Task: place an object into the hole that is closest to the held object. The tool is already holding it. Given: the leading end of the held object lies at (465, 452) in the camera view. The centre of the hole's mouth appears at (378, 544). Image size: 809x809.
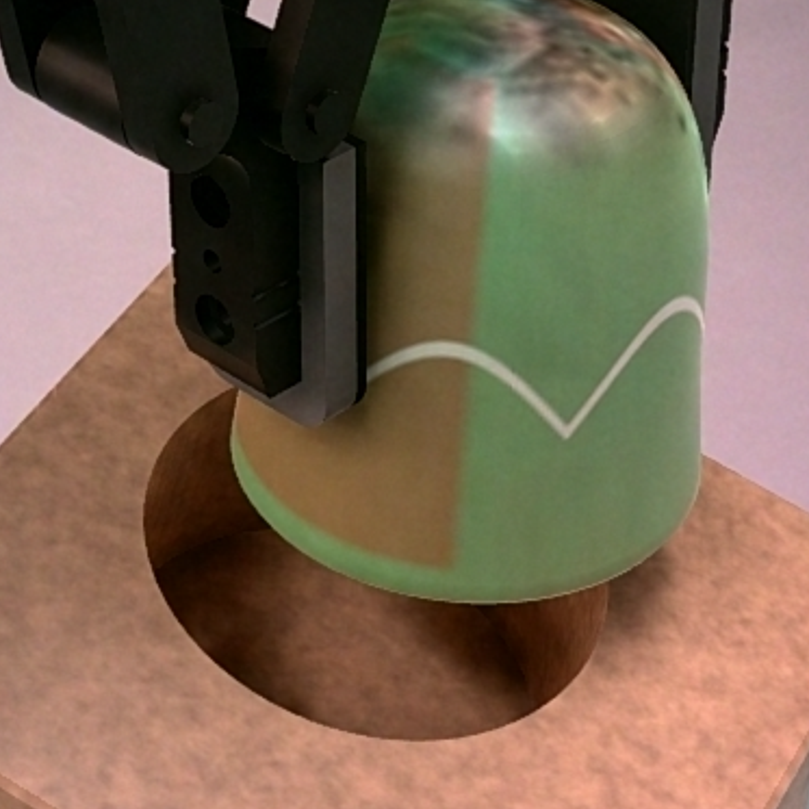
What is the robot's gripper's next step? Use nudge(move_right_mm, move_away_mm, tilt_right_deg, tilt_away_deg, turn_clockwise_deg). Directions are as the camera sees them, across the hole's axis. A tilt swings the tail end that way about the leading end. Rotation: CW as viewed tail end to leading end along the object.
nudge(-6.4, -12.0, 13, -7, 0)
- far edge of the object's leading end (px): (518, 322)
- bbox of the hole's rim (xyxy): [143, 368, 606, 740]
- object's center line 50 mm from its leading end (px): (490, 124)
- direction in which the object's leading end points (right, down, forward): [-0.02, 0.80, 0.60]
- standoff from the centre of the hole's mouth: 9.0 mm
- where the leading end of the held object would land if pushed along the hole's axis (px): (448, 497)
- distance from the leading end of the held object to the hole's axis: 13.6 mm
